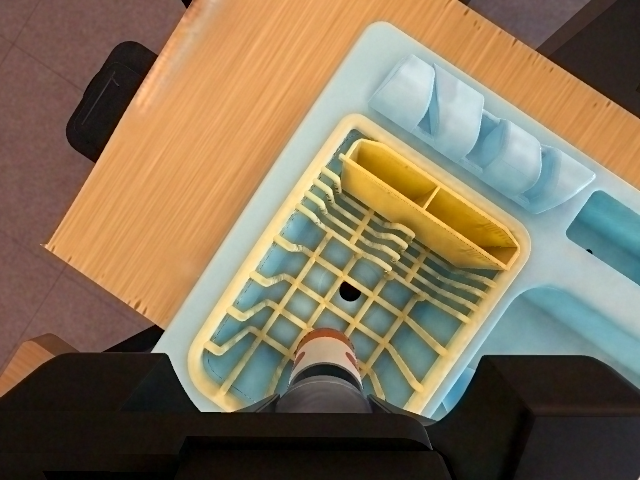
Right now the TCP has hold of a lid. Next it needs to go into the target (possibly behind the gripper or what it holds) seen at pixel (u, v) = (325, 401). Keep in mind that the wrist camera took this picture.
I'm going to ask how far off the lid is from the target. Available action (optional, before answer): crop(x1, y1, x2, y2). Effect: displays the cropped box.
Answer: crop(200, 240, 440, 480)
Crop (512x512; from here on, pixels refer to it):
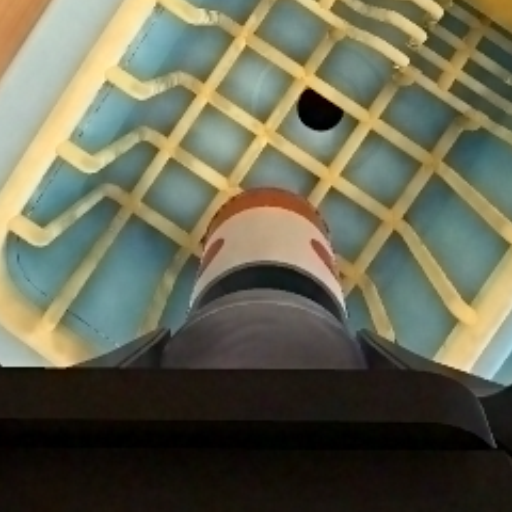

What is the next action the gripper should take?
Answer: Swing the lid's rear end 12° to the near side, pivoting on its leading end. Move the lid 1 mm right and 9 mm to the far side. Then push it straight in.
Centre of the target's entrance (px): [267, 343]
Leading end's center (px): [262, 367]
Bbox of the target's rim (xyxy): [186, 264, 347, 423]
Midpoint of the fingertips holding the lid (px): [257, 344]
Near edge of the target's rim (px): [269, 263]
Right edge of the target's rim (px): [348, 347]
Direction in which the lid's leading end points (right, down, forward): [0.00, -0.24, 0.97]
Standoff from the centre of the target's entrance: 23 mm
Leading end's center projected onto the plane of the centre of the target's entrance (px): [264, 310]
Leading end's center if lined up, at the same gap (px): [265, 406]
